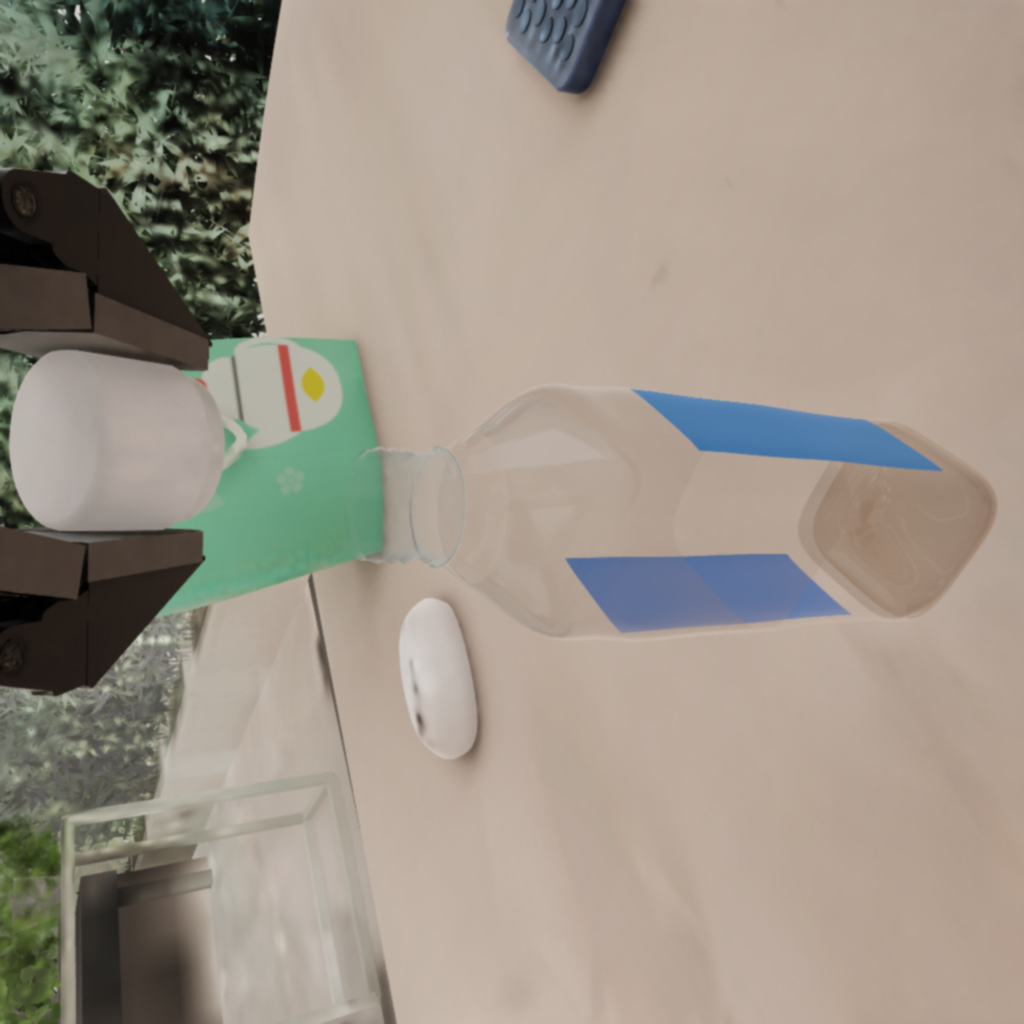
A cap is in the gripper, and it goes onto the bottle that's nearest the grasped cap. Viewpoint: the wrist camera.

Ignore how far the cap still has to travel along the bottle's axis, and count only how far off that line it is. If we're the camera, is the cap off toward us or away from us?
toward us
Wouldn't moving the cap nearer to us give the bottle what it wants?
No
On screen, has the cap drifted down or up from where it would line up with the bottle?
Up
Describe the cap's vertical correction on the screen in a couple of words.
Move it down
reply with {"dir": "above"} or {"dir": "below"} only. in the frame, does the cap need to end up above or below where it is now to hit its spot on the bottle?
{"dir": "below"}
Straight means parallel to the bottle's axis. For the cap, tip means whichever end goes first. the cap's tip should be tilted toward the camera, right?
yes
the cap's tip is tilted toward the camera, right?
no
